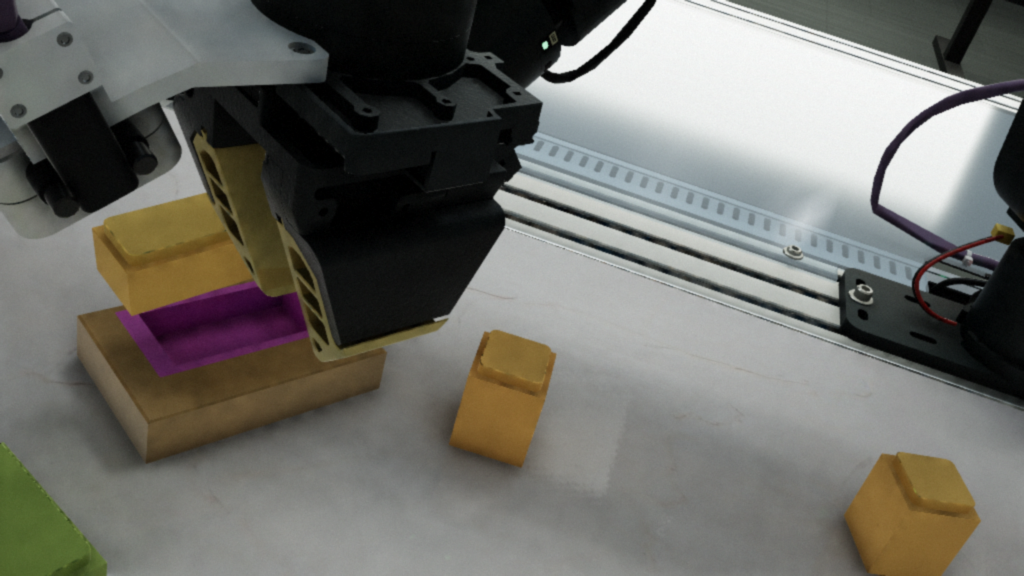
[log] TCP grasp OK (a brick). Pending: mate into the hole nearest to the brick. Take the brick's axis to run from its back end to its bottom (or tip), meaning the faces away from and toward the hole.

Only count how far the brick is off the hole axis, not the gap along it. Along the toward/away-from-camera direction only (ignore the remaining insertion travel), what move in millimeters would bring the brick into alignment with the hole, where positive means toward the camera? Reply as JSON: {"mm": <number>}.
{"mm": -10.4}
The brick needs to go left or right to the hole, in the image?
Right
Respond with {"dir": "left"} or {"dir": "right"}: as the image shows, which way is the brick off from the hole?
{"dir": "left"}
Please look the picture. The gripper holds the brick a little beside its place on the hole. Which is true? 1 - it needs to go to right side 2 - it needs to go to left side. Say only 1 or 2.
1
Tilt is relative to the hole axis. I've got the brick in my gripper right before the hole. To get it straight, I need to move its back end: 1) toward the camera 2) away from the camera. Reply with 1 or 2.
2
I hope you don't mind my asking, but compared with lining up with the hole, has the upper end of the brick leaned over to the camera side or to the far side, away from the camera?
Camera side
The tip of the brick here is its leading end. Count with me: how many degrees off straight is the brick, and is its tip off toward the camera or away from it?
2 degrees, away from the camera.
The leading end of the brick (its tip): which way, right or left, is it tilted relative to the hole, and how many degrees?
Right, 6°
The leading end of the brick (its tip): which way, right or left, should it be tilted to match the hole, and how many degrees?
Left, 6°
